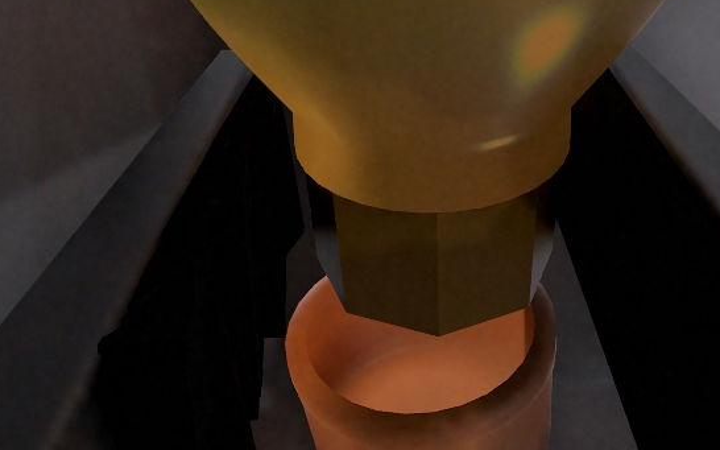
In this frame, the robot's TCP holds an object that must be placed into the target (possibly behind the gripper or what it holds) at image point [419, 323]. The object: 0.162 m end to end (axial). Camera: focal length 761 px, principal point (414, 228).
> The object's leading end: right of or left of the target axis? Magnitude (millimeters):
Right, 2.6 mm

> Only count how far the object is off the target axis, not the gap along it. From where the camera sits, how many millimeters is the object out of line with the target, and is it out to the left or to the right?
2.6 mm, to the right

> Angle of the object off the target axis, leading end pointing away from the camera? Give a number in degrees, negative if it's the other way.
1

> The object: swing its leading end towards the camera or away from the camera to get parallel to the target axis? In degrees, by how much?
Towards, 1°

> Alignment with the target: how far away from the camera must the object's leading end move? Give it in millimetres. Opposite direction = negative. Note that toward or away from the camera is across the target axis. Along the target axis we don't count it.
-1.4

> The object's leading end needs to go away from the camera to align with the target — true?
No

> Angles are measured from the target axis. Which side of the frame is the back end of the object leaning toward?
Right

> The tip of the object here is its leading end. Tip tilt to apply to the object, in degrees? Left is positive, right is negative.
-4°

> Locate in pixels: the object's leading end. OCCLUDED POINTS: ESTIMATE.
(434, 254)

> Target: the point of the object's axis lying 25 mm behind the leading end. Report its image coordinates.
(431, 37)

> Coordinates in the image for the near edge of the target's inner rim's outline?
(428, 413)

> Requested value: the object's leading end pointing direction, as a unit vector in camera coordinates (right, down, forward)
[0.03, 0.80, 0.61]

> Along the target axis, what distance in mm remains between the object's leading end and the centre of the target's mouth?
8.7 mm

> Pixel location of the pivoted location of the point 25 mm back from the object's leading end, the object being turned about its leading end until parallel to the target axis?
(411, 37)

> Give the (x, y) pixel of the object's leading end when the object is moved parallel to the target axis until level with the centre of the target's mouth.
(440, 312)

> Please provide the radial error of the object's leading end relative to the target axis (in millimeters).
3.0 mm
